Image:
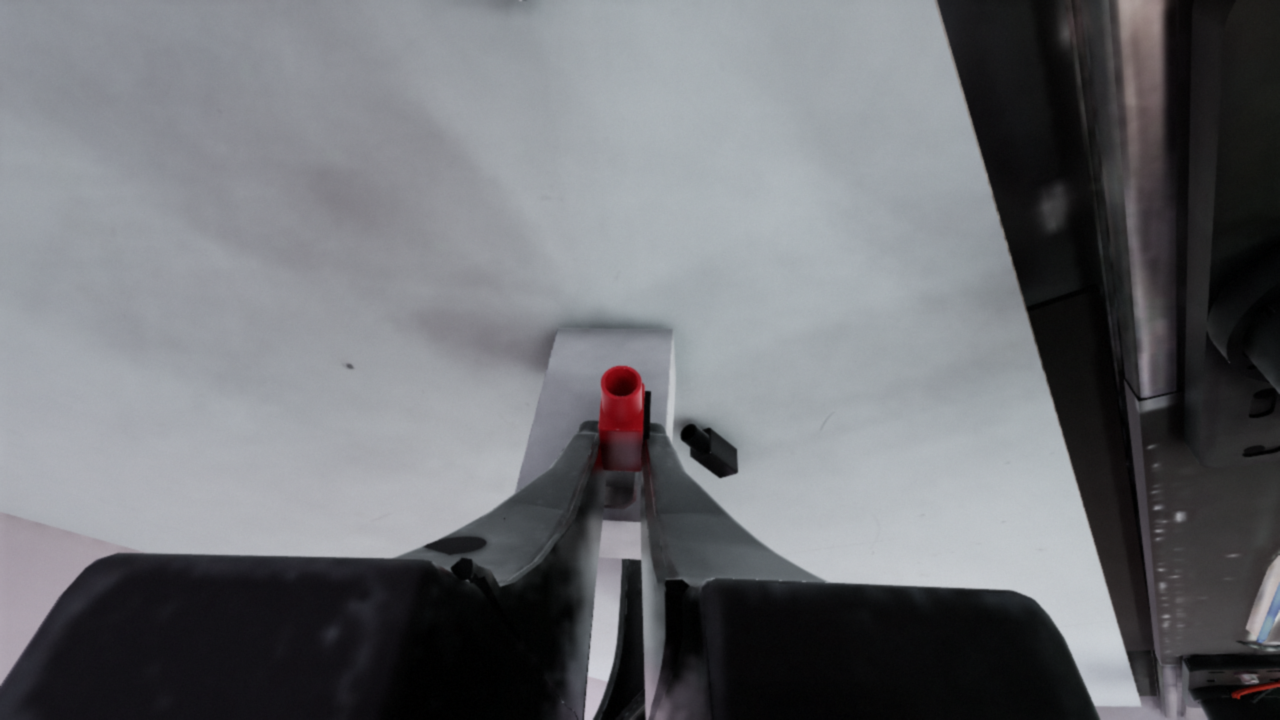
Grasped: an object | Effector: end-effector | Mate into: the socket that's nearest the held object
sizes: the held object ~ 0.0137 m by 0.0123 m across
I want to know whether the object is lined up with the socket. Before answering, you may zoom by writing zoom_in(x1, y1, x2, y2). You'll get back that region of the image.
zoom_in(510, 350, 750, 590)
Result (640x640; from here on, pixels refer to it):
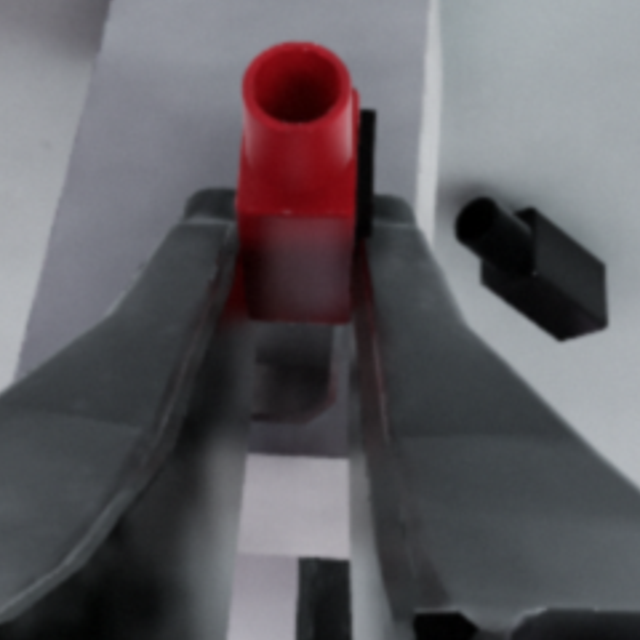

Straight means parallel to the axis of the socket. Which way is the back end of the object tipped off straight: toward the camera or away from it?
The back end is tipped toward the camera.

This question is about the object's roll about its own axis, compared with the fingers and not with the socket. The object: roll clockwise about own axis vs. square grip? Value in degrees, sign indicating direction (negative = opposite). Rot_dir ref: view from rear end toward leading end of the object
+1

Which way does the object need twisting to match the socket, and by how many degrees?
Clockwise, 3°

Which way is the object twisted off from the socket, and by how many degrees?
Counterclockwise, 3°

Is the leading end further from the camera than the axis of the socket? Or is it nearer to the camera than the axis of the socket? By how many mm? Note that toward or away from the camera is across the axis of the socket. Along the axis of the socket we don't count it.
Further, 0.3 mm

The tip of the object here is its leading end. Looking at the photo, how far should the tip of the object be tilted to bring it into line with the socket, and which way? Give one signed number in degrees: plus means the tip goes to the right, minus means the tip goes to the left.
4°

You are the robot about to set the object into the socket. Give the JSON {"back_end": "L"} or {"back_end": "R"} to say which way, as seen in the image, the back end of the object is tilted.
{"back_end": "R"}

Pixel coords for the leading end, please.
(311, 262)

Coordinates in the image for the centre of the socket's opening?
(271, 348)

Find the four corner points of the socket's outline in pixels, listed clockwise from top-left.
(220, 285), (338, 290), (325, 415), (199, 409)

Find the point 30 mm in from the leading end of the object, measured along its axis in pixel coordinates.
(306, 105)

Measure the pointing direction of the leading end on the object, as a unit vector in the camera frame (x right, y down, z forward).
[-0.01, 0.58, 0.81]

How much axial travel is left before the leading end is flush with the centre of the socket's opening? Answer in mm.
15.3 mm

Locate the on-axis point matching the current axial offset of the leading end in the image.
(251, 280)

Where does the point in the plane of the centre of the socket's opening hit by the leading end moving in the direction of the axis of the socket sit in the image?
(325, 331)
